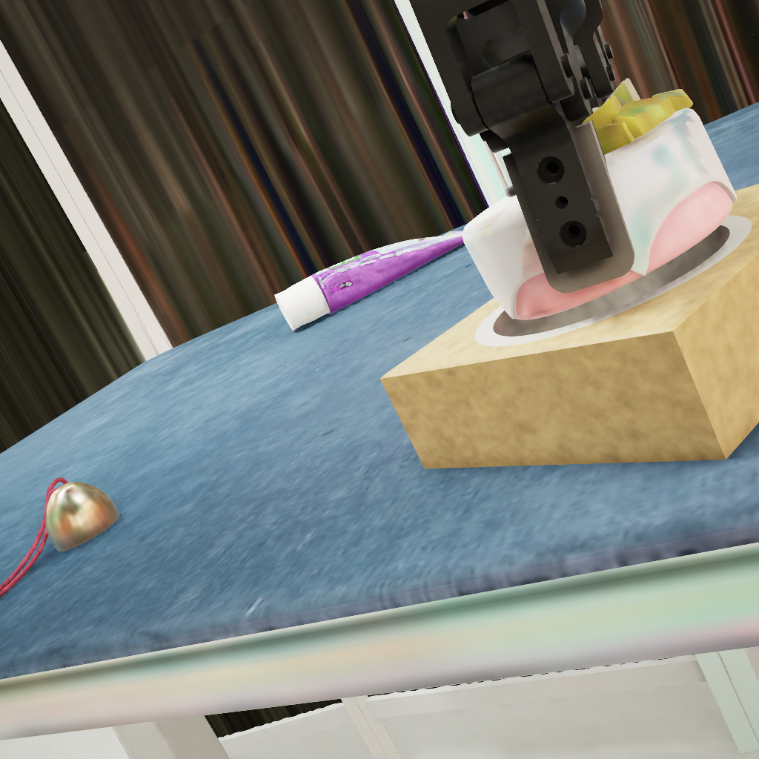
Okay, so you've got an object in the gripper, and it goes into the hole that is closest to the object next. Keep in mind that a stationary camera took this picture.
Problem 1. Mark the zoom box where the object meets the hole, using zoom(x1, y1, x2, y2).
zoom(329, 10, 759, 440)
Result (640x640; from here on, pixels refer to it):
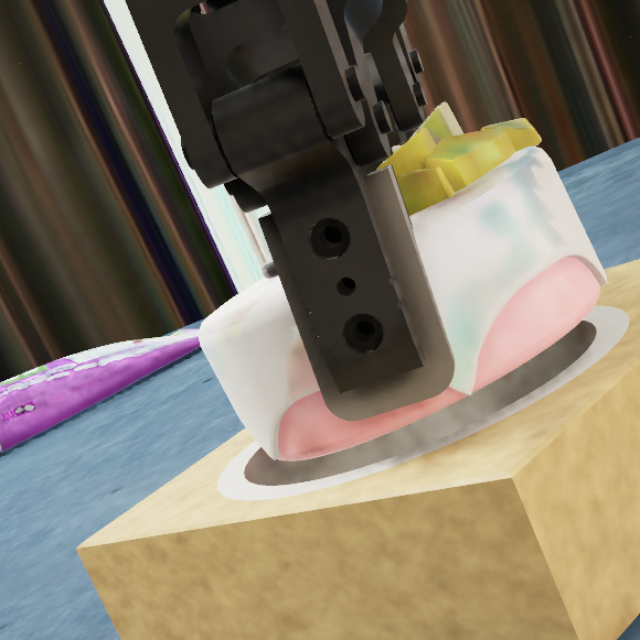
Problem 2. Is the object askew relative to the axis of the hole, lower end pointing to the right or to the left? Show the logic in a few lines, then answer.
Lower end at (430, 376)
10 mm back along its center line: (406, 330)
If it were straight, that would be at (410, 329)
The difference has a component of 3.7 px to the left
At about 5.49 px/mm, that's 3.7 / 5.49 = 0.7 mm
Its tail end leans asin(0.7 / 10) = 4° that way, so its lower end points to the right
Answer: Right
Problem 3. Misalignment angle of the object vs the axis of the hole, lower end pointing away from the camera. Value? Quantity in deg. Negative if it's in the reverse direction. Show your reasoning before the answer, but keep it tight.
If it were straight, the object would be seen about 78° from end-on
It's seen about 80° from end-on
Its tail end leans 80 - 78 = 2° further from the camera, so its lower end points nearer to the camera
Answer: -2
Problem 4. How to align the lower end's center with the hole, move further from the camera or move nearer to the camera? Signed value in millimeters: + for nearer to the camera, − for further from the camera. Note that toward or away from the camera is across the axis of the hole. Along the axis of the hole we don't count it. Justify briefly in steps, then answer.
Lower end at (430, 376), hole at (412, 400)
Gap along the axis ≈ 4.2 mm
Pushed straight in, it lands at (438, 396)
Its miss has a component of 7.2 px nearer to the camera
Scale that way ≈ 1.15 px/mm
Offset = 7.2 / 1.15 = 6.3 mm
Answer: -6.3
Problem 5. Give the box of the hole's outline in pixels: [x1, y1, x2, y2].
[244, 318, 596, 485]
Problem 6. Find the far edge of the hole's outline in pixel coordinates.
(399, 366)
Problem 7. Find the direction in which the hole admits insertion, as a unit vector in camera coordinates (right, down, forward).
[0.43, 0.87, 0.22]
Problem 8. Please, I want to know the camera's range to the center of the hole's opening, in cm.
27.8 cm
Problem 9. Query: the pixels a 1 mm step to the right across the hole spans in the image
5.3
